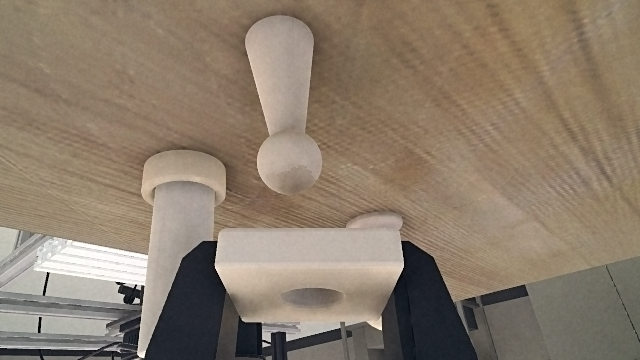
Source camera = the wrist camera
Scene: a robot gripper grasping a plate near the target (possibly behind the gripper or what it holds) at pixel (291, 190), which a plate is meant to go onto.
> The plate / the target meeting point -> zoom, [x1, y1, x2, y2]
[190, 100, 450, 360]
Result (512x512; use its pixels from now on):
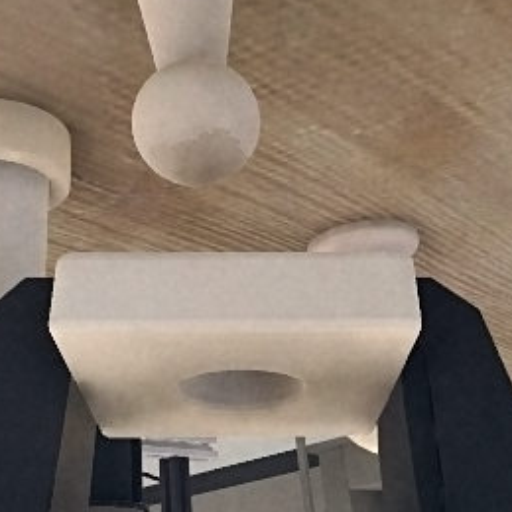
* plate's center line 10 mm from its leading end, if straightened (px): (244, 392)
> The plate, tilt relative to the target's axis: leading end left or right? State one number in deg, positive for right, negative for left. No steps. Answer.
5
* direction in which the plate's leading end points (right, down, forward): [-0.02, -0.83, 0.55]
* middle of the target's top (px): (200, 177)
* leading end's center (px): (237, 321)
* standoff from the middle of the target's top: 0.0215 m
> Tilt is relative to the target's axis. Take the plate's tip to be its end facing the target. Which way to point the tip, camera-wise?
Toward the camera.
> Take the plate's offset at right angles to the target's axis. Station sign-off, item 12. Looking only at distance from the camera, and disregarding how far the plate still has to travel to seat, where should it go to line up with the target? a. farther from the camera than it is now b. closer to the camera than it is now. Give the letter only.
b
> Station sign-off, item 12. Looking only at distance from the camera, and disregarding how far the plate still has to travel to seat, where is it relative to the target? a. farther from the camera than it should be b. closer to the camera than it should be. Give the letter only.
a
